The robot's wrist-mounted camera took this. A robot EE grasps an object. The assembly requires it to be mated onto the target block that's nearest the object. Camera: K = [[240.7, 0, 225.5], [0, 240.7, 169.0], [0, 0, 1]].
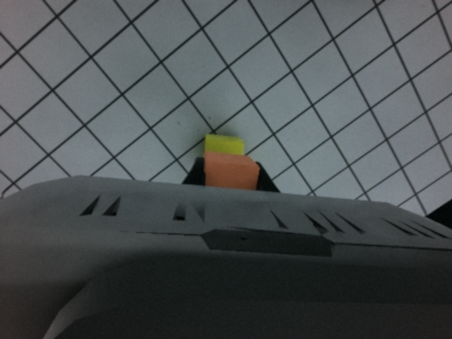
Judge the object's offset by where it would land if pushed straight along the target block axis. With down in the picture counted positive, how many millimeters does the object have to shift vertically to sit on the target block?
-5.2 mm
